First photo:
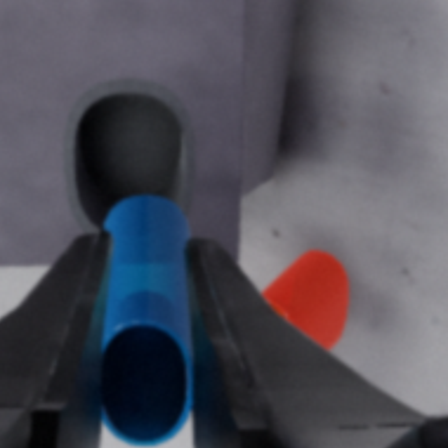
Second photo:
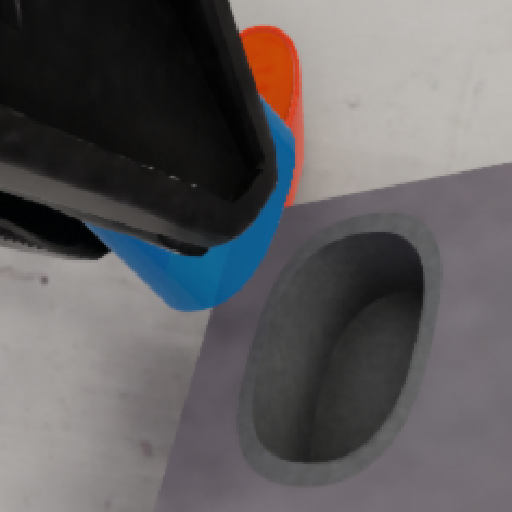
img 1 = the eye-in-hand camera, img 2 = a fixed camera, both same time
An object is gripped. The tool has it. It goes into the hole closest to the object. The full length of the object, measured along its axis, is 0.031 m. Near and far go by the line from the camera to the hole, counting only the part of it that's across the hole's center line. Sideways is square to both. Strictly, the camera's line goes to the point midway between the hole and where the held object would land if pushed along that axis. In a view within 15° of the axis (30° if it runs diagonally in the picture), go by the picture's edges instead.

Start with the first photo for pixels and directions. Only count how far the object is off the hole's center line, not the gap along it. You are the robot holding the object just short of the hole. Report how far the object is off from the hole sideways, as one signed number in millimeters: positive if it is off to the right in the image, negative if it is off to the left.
+3 mm
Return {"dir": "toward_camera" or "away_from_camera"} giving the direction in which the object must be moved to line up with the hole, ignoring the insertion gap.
{"dir": "toward_camera"}
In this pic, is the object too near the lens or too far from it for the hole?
Too far
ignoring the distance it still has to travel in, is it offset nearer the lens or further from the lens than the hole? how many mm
further from the lens, 6 mm
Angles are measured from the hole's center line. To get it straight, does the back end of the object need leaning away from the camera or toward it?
Toward the camera
